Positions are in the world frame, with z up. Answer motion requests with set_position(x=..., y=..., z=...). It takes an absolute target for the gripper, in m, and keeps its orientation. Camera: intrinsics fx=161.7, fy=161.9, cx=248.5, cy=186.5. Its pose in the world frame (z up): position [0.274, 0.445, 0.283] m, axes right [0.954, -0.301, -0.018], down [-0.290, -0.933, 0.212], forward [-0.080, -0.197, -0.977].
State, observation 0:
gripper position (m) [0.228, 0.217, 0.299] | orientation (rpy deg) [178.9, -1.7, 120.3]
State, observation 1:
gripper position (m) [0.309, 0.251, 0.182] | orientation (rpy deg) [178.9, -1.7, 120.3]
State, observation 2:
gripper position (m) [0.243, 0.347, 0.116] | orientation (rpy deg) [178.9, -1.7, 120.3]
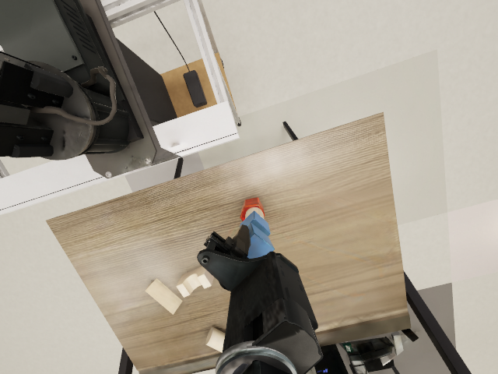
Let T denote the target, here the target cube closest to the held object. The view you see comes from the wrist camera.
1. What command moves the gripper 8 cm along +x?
set_position(x=0.323, y=0.347, z=0.116)
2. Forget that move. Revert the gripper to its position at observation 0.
set_position(x=0.228, y=0.217, z=0.299)
